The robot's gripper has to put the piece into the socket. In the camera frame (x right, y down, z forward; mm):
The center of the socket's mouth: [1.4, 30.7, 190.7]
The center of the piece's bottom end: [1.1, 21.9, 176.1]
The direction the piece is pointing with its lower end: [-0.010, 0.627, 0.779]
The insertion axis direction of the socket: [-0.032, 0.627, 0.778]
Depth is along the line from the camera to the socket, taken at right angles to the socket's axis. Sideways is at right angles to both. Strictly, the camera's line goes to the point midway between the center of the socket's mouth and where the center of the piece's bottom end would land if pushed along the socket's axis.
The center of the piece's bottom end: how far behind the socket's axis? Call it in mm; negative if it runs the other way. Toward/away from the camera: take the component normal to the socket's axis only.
-2.3
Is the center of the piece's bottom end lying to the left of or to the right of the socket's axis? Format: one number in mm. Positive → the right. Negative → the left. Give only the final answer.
-0.7
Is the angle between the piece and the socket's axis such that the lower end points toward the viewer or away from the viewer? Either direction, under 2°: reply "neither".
neither
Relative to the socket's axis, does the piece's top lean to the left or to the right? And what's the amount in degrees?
left, 1°
